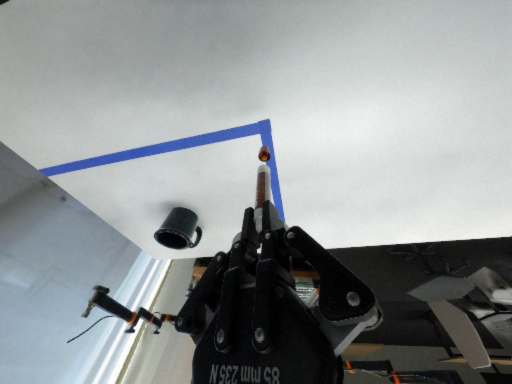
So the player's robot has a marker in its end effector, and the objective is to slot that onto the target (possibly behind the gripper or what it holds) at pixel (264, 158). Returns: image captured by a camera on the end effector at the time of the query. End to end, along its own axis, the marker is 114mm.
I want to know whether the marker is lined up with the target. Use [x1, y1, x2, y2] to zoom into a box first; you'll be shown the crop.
[210, 100, 310, 200]
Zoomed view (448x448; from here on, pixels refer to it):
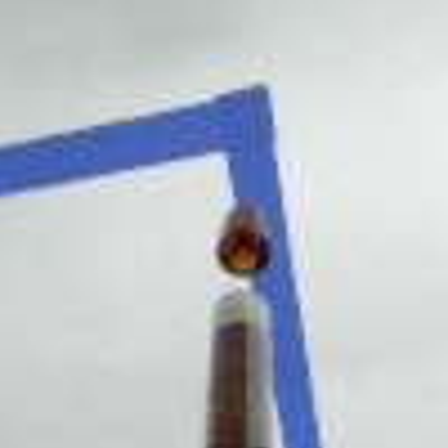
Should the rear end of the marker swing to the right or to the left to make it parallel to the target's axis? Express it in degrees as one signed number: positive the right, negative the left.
0.3
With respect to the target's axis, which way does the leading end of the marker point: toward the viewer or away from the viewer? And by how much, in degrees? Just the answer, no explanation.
0.7° away
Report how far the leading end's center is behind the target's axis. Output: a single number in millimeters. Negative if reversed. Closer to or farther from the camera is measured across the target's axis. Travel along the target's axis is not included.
2
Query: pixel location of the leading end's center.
(241, 313)
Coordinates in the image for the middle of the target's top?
(243, 261)
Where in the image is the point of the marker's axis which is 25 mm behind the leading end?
(240, 360)
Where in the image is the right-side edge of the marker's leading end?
(269, 313)
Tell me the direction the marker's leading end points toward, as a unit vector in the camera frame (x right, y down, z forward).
[0.05, -0.65, 0.76]
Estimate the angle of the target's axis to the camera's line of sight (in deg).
29.6
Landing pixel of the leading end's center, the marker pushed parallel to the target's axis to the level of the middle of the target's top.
(242, 266)
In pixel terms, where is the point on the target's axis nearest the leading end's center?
(242, 307)
